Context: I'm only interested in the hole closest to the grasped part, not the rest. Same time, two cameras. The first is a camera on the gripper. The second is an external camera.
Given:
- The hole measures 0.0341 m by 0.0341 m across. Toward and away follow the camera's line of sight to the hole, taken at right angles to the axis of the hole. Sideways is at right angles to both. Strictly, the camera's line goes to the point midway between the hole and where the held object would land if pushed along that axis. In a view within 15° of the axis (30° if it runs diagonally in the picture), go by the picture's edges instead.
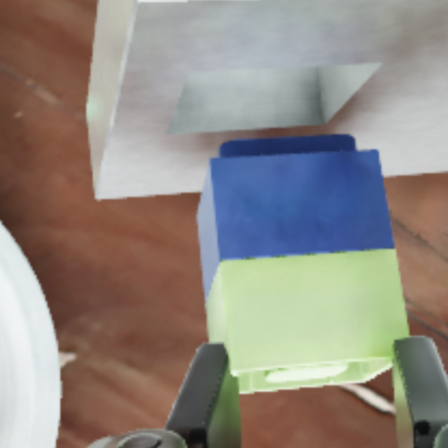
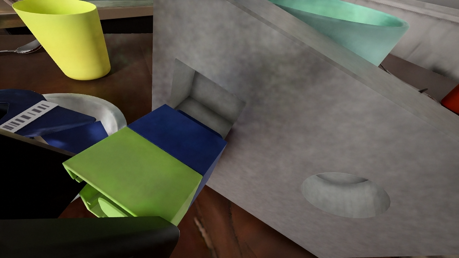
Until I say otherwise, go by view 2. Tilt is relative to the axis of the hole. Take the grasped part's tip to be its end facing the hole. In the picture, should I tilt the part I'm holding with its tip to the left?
Yes

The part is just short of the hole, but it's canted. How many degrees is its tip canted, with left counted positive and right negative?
-4°

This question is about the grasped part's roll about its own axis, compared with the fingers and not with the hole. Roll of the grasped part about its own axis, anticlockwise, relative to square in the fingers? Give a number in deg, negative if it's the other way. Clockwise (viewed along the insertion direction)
-14

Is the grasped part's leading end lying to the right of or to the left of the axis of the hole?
right

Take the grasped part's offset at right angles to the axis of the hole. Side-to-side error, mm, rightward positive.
7.9 mm

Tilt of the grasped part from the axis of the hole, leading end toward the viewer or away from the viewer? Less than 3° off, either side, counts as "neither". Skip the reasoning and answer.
away

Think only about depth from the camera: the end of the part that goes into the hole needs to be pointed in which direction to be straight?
Toward the camera

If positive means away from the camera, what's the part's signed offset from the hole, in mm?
+11.8 mm

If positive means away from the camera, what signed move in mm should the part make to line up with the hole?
-11.8 mm

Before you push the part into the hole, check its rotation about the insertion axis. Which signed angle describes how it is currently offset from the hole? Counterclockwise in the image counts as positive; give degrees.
+4°

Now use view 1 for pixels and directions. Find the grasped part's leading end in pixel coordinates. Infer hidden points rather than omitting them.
(278, 162)

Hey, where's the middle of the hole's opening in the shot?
(265, 101)

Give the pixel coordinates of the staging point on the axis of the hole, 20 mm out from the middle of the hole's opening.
(280, 205)

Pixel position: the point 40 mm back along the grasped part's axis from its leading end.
(304, 361)

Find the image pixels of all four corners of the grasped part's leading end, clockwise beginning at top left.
(219, 139), (358, 132), (328, 182), (207, 189)

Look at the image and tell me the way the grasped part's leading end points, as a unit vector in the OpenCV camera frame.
[-0.11, -0.94, 0.31]

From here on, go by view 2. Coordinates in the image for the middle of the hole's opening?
(201, 108)

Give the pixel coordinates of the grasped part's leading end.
(194, 140)

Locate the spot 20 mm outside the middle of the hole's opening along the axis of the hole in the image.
(174, 135)

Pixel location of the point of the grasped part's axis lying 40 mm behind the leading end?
(124, 210)

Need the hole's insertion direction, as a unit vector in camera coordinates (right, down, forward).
[0.41, -0.61, 0.68]

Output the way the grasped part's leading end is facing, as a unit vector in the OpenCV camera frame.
[0.40, -0.51, 0.76]

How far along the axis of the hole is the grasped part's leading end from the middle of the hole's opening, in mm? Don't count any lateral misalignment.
8.5 mm

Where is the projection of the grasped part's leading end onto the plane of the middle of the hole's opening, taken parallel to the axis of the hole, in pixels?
(203, 130)

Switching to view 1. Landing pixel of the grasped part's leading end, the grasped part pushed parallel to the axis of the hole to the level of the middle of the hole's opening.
(273, 122)

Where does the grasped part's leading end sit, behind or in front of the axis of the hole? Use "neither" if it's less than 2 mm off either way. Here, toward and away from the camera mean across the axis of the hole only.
behind
